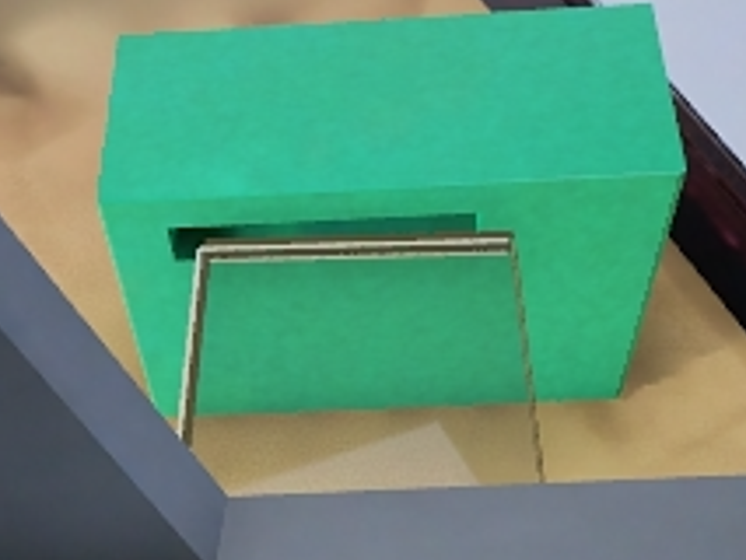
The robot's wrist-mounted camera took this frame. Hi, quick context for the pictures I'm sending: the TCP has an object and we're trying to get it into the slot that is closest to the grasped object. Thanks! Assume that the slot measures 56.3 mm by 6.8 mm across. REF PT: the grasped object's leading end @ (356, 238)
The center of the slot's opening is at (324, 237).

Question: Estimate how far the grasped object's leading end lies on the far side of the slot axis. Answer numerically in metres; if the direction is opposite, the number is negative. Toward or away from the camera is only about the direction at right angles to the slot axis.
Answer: -0.013
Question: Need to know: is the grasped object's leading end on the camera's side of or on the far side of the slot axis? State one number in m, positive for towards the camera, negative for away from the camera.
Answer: 0.013
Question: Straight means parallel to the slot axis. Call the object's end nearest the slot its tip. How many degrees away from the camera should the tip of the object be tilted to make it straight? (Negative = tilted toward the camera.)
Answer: -3°
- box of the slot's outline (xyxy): [167, 212, 482, 261]
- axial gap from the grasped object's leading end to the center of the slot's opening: 0.017 m
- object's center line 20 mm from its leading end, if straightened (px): (358, 329)
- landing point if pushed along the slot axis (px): (355, 168)
